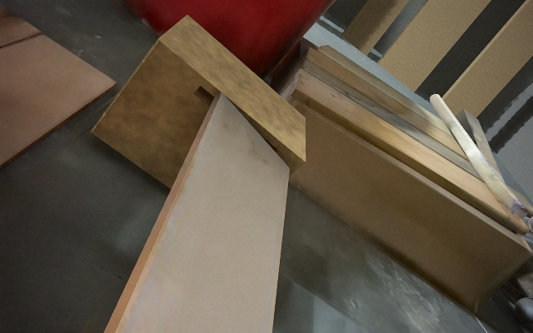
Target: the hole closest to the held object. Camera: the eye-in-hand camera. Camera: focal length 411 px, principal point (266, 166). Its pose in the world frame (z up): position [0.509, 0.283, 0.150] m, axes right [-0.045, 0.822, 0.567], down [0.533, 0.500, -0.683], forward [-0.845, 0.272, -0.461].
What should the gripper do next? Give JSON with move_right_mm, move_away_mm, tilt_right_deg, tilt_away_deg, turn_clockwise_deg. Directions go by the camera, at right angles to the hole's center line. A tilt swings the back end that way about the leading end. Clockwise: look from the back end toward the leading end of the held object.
{"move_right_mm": -8.0, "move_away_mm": -1.6, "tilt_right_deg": 0, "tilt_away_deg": -3, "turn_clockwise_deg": -9}
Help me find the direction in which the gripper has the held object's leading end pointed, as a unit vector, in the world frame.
[-1.00, 0.03, 0.05]
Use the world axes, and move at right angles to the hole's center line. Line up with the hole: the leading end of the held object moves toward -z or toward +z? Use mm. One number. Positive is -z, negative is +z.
1.2
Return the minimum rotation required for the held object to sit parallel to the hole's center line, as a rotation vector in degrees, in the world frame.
[0, -3, -1]
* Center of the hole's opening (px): (239, 124)
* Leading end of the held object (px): (253, 134)
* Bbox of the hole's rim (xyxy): [193, 85, 283, 160]
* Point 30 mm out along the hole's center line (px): (230, 154)
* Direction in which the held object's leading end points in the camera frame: [0.10, -0.56, 0.82]
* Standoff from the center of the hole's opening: 2.5 mm
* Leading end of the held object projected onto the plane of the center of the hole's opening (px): (254, 131)
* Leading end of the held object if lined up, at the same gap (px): (239, 126)
